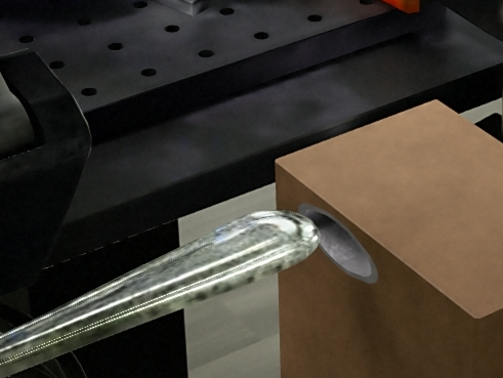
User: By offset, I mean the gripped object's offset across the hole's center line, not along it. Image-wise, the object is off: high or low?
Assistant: High

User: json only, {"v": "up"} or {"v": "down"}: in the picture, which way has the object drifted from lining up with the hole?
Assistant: {"v": "up"}

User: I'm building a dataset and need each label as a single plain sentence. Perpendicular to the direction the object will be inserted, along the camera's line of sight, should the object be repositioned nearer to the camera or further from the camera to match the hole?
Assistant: It should be repositioned further from the camera.

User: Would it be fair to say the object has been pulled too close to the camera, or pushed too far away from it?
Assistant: pulled

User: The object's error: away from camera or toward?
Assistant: Toward the camera.
